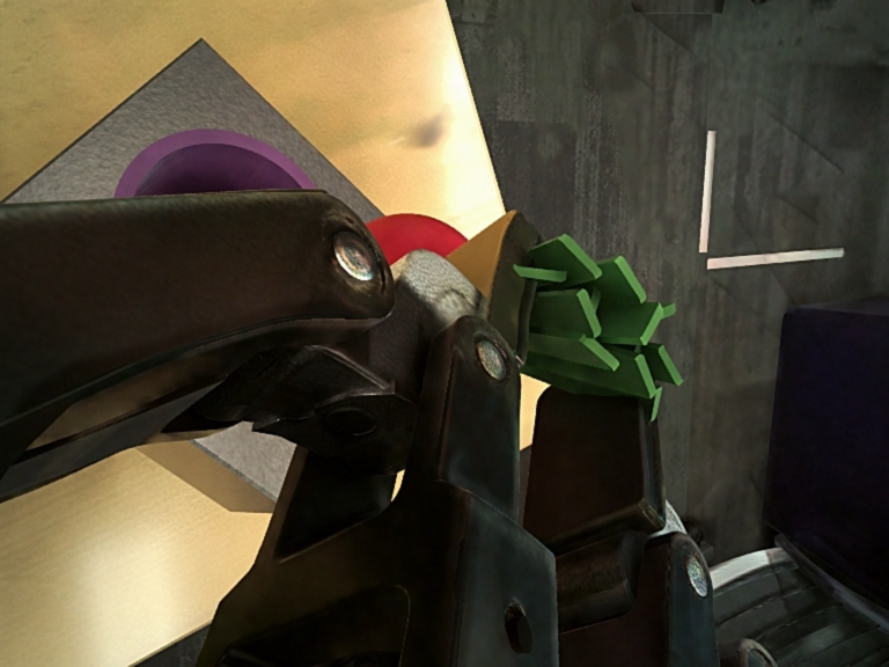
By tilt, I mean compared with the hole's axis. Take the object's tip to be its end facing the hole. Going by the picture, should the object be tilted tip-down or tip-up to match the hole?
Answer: tip-down
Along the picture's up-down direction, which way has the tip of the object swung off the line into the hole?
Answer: Upward
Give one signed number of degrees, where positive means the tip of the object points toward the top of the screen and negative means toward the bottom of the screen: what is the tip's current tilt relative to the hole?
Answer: 15
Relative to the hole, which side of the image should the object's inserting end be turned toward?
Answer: Left
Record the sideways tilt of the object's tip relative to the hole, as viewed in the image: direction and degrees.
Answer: Right, 6°
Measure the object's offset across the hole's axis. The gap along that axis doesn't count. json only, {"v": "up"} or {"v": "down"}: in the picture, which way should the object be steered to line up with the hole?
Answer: {"v": "up"}
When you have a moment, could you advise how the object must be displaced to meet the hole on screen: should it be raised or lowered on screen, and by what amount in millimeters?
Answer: Raised, 21.1 mm
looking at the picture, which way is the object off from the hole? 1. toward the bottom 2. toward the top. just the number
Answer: 1
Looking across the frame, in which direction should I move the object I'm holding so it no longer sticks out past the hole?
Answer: To the left.
